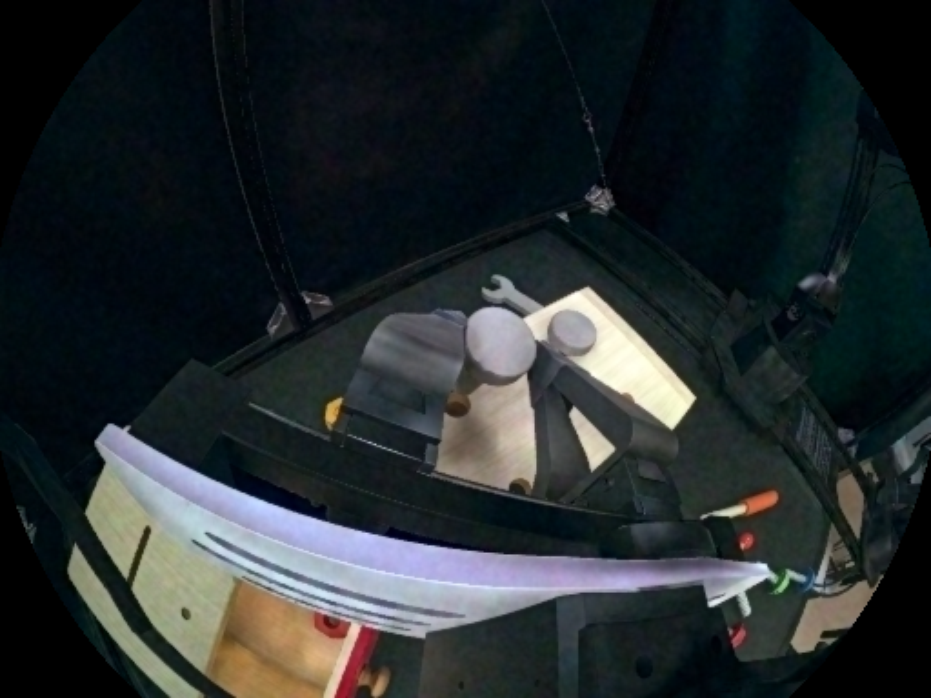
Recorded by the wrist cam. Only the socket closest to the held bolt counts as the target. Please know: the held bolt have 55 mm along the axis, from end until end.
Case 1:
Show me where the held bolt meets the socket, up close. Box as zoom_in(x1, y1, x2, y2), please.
zoom_in(400, 260, 590, 450)
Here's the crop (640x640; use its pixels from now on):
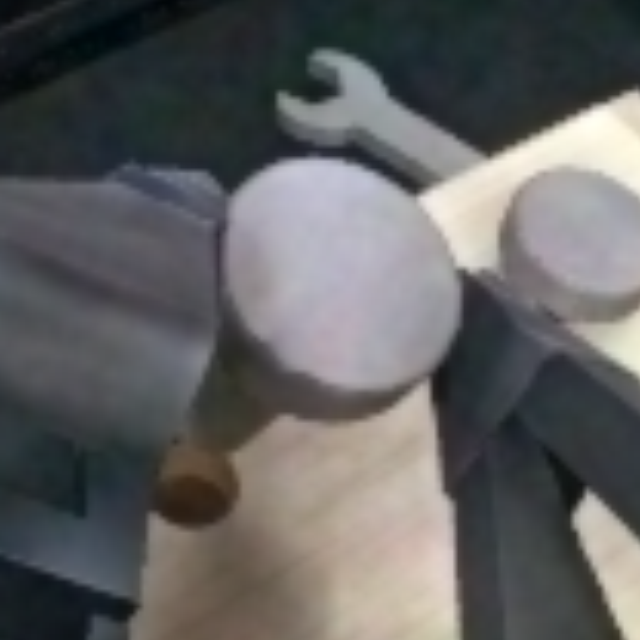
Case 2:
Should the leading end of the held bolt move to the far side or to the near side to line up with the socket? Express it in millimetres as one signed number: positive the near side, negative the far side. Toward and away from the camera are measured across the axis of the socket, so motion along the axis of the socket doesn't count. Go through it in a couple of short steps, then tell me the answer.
Bottom at [213, 415], socket at [191, 484]
Gap along the axis ≈ 6.2 mm
Pushed straight in, it lands at [210, 432]
Its miss has a component of 54.4 px to the far side
Scale that way ≈ 5.23 px/mm
Offset = 54.4 / 5.23 = 10.4 mm
Final answer: 10.4
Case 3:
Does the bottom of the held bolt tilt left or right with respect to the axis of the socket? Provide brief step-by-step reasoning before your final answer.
Bottom at [213, 415]
50 mm back along its center line: [331, 285]
If it were straight, that would be at [253, 225]
The difference has a component of 87.6 px right
At about 7.85 px/mm, that's 87.6 / 7.85 = 11.2 mm
Its tail end leans asin(11.2 / 50) = 13° that way, so its bottom points left
Final answer: left
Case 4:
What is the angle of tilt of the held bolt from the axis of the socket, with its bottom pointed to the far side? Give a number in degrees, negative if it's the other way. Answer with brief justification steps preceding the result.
Bottom at [213, 415]
50 mm back along its center line: [331, 285]
If it were straight, that would be at [253, 225]
The difference has a component of 35.5 px to the near side
At about 6.06 px/mm, that's 35.5 / 6.06 = 5.9 mm
Its tail end leans asin(5.9 / 50) = 7° that way, so its bottom points to the far side
Final answer: 7
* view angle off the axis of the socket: 26°
